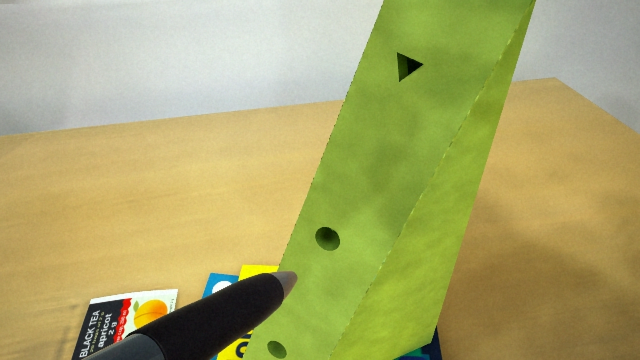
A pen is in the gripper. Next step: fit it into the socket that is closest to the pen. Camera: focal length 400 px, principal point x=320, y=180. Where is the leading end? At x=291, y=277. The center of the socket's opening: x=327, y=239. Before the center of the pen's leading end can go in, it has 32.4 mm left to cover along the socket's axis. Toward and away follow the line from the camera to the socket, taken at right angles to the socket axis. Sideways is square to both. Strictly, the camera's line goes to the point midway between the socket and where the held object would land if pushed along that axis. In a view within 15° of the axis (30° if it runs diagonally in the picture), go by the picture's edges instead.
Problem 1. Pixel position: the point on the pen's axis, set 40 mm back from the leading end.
x=196, y=332
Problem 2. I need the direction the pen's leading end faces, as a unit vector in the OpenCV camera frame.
[0.38, -0.03, 0.92]
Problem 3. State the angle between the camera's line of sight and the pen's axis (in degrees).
30.7 deg
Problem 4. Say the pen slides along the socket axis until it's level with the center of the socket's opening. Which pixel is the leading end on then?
x=333, y=226
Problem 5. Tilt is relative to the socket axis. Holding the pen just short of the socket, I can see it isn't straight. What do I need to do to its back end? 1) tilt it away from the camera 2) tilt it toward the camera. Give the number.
1
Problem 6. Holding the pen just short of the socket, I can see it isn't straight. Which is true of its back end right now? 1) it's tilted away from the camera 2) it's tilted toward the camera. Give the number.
2
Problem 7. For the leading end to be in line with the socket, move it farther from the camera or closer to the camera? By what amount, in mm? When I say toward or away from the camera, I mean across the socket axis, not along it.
Farther, 5.9 mm
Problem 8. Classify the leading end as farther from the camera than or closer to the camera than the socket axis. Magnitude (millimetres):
Closer, 5.9 mm
